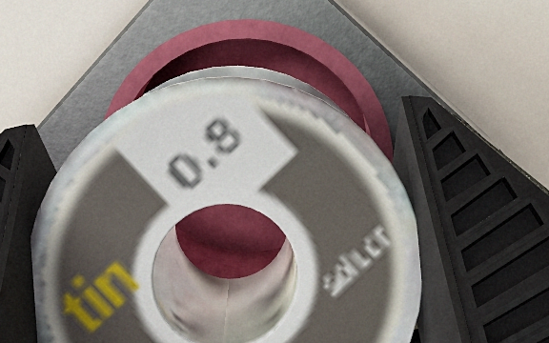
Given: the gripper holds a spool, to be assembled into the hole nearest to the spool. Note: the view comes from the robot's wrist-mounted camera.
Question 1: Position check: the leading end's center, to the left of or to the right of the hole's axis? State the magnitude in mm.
0.2 mm left
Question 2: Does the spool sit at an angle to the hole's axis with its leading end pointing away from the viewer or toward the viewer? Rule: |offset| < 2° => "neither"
Away
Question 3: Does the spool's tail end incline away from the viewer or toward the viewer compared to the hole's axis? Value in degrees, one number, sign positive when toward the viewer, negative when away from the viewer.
9
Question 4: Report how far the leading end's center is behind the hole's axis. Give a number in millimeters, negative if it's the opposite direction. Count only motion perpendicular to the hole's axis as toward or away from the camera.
0.0
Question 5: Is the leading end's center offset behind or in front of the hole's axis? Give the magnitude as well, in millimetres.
0.0 mm
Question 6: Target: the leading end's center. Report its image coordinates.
[231, 220]
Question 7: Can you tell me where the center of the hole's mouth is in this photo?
[243, 166]
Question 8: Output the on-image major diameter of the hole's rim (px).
258
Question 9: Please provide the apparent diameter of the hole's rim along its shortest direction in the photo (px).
247
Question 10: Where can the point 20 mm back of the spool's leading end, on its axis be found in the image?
[229, 254]
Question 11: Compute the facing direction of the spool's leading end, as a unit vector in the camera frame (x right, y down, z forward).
[-0.01, -0.01, 1.00]
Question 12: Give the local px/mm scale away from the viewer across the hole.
4.3
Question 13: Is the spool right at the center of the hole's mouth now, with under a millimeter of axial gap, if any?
No
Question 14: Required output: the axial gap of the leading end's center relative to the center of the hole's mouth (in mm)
30.0
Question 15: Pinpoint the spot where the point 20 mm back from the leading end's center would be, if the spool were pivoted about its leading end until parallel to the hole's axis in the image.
[221, 272]
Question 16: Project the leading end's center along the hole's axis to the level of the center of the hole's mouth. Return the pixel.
[242, 166]
